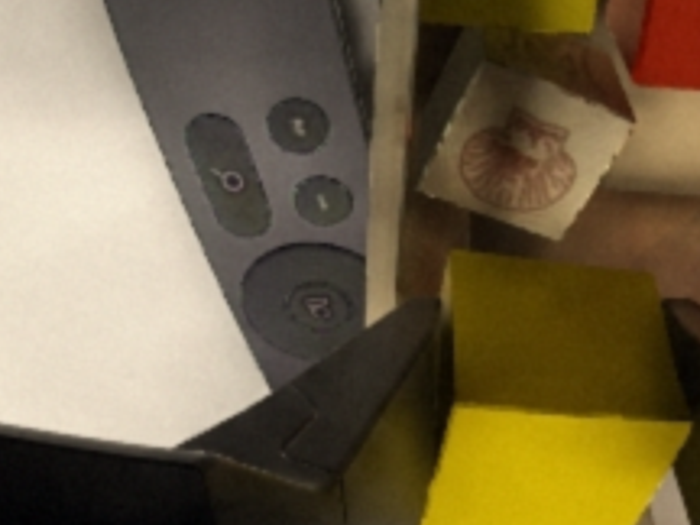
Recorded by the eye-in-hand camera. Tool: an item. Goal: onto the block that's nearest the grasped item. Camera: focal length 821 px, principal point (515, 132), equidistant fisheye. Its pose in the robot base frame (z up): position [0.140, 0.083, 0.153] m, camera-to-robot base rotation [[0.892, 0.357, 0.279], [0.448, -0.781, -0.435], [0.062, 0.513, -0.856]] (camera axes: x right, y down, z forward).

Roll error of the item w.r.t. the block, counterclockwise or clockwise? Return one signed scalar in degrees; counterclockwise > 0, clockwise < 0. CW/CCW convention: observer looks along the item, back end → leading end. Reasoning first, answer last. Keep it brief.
Across its leading end, its midline runs from (433, 323) to (624, 342)
Matched to the block, that would run from (440, 305) to (614, 357)
So it's rolled about 14° counterclockwise
So: +14

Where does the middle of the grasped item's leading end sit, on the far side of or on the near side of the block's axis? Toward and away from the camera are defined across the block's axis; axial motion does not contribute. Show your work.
Leading end at (531, 333), block at (525, 157)
Gap along the axis ≈ 33.7 mm
Pushed straight on, it lands at (516, 200)
Its miss has a component of 41.9 px to the far side
Scale that way ≈ 4.68 px/mm
Offset = 41.9 / 4.68 = 9.0 mm
So: far side

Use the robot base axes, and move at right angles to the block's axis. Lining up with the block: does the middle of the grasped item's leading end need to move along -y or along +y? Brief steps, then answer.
Move right ≈ 2.4 mm, along [0.84, 0.54, 0.00]
Move to the far side ≈ -9.0 mm, along [0.54, -0.84, 0.00]
y: 2.4 × 0.54 + -9.0 × -0.84 = 8.9 mm
So: +y

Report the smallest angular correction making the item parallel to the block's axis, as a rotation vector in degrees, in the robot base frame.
[0, -1, 0]

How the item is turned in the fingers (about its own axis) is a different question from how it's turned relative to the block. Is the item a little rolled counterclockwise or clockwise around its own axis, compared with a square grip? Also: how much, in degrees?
clockwise, 11°

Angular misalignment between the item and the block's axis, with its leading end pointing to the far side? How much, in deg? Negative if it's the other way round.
-1

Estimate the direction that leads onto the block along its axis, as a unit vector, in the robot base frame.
[0.00, 0.00, -1.00]

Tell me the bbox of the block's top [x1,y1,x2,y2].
[413, 55, 640, 244]

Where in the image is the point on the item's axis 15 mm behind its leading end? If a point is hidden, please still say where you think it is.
(541, 412)

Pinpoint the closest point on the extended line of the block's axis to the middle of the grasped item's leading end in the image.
(542, 287)
